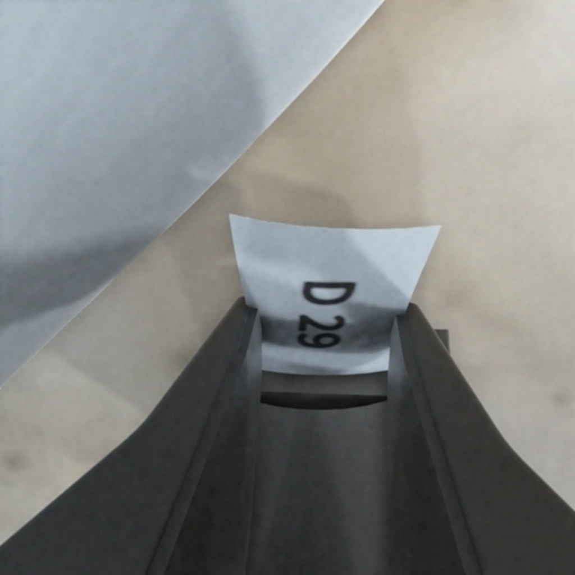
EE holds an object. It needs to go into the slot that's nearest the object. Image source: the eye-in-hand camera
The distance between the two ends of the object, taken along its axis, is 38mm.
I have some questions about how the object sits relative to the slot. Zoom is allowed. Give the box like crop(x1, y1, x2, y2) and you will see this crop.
crop(180, 200, 490, 510)
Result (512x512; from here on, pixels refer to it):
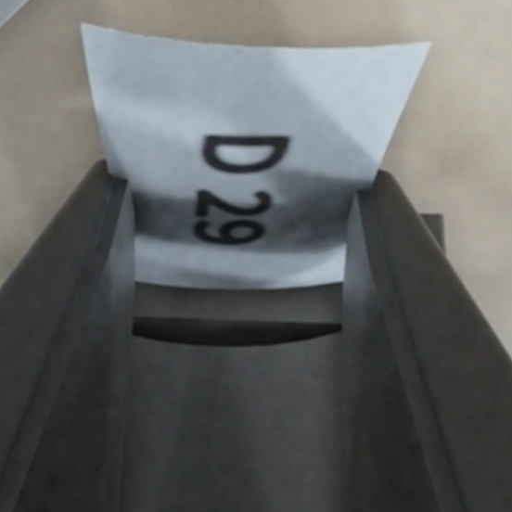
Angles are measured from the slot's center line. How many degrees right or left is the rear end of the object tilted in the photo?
4° right.
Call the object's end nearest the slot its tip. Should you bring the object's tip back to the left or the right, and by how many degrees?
The right, 4°
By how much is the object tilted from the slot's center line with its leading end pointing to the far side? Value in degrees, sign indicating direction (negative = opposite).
1
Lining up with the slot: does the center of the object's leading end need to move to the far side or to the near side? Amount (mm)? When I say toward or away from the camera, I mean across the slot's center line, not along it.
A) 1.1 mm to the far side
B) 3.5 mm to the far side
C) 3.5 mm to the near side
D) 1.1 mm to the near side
C
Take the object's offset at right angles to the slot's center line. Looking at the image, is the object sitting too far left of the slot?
No
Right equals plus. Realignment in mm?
-0.9 mm
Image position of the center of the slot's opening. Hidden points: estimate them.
x=229, y=333
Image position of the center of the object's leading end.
x=234, y=285
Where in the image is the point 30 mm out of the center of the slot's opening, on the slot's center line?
x=209, y=169
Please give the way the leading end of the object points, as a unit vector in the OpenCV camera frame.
[0.01, 0.47, 0.88]
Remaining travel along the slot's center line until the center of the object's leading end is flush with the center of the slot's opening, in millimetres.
1.7 mm
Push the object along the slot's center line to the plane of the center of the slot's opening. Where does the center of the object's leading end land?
x=235, y=293
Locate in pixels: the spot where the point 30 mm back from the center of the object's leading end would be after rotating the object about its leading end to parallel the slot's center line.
x=216, y=104
